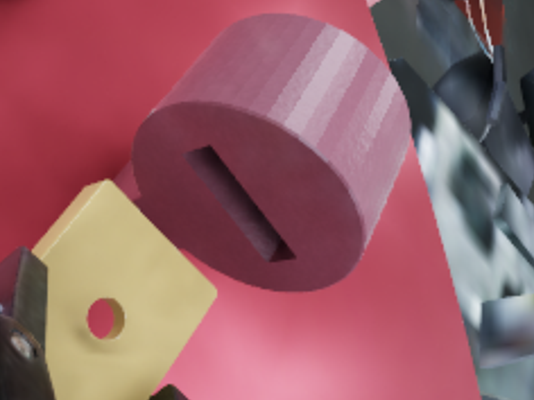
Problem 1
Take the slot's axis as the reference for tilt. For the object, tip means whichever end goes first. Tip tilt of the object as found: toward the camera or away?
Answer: As found, the tip is tilted 5° toward the camera.
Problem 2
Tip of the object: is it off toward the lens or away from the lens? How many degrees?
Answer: Toward the lens, 5°
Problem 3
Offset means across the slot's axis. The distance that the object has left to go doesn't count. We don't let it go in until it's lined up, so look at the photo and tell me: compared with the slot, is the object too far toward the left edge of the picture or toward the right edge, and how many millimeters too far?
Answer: Toward the left edge, 13.1 mm
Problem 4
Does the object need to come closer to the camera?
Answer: No.
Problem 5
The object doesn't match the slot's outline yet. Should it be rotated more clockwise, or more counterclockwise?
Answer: It should be rotated more clockwise.
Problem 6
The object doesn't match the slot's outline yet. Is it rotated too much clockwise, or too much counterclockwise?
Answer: It's rotated too much counterclockwise.
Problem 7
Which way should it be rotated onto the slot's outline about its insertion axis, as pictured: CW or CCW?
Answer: CW
